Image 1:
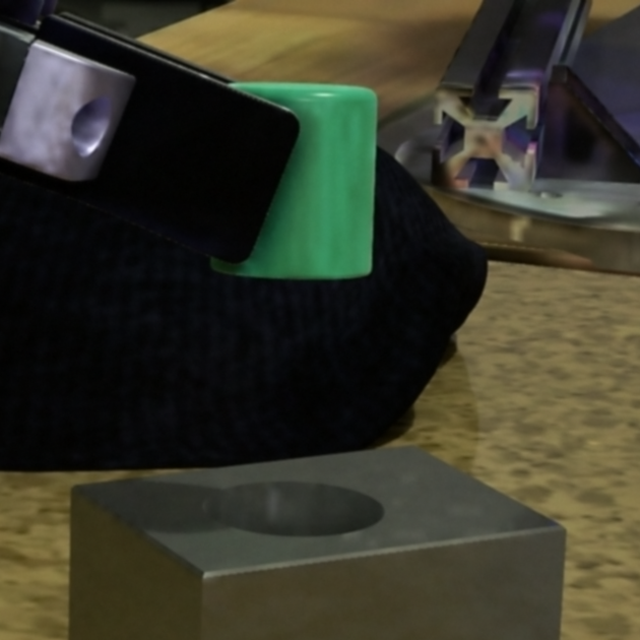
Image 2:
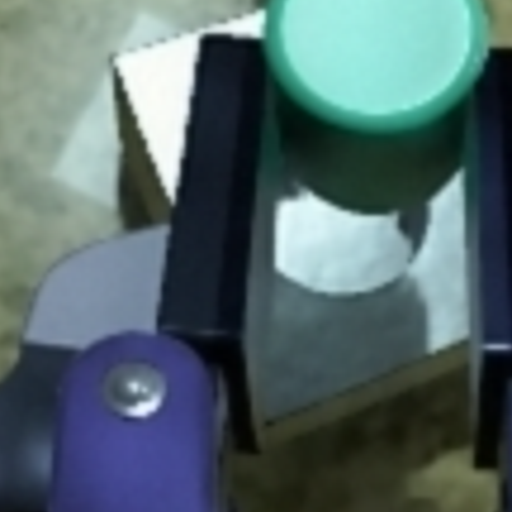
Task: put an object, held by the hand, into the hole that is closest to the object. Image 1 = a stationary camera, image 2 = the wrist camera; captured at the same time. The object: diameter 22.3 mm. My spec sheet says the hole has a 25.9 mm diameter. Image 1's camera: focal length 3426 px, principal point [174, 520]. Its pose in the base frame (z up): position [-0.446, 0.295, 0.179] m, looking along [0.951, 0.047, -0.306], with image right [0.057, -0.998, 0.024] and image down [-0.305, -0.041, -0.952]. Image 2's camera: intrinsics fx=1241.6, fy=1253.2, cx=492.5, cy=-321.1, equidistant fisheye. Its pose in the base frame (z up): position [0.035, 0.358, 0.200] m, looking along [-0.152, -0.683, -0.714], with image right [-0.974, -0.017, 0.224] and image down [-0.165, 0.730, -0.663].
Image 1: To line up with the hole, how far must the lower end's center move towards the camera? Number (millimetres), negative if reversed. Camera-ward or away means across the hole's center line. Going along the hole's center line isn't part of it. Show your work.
Image 1: lower end at [290, 271], hole at [293, 508]
Image 2: lower end at [374, 125], hole at [338, 204]
Let g be the gap along the axis, d the offset away from image 1's camera, and s the offset to the right in image 1
s ≈ -1.6 mm
In image 1 it looks 33.0 mm out along the axis: 0.95 g + 0.3 d = 33.0
In image 2 it looks 0.6 mm across the axis (right is positive): -0.96 d - 0.28 s = 0.6
Solving: g = 34.8 mm, d = -0.2 mm
=> -0.2
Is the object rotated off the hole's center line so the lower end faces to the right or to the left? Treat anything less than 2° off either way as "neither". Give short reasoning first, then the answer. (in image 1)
Lower end at [290, 271]
20 mm back along its center line: [295, 127]
If it were straight, that would be at [295, 129]
The difference has a component of 0.1 px to the left
At about 7.26 px/mm, that's 0.1 / 7.26 = 0.0 mm
Its rear end leans asin(0.0 / 20) = 0° that way
=> neither
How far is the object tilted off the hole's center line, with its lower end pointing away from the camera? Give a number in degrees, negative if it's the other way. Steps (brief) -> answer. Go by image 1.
Lower end at [290, 271]
20 mm back along its center line: [295, 127]
If it were straight, that would be at [295, 129]
The difference has a component of 4.0 px further from the camera
At about 1.43 px/mm, that's 4.0 / 1.43 = 2.8 mm
Its rear end leans asin(2.8 / 20) = 8° that way, so its lower end points nearer to the camera
=> -8
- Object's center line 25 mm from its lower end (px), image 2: [374, 28]
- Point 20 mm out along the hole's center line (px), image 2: [357, 156]
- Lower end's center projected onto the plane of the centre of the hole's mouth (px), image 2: [338, 215]
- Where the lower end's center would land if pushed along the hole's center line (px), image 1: [282, 508]
